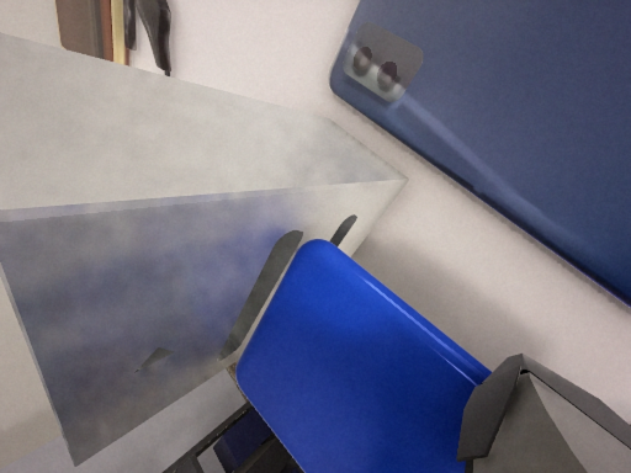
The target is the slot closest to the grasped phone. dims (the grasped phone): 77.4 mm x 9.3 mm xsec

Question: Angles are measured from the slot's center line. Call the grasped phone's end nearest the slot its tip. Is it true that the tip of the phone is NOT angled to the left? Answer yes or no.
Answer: no
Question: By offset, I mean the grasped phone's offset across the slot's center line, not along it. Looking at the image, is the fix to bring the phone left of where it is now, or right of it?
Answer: The fix is to bring it left.
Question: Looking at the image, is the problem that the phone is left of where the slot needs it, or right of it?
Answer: It's right of it.
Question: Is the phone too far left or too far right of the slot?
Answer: right
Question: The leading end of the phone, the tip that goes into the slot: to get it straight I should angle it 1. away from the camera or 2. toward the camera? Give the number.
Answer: 2
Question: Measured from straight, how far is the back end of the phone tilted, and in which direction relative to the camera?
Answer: 2°, toward the camera
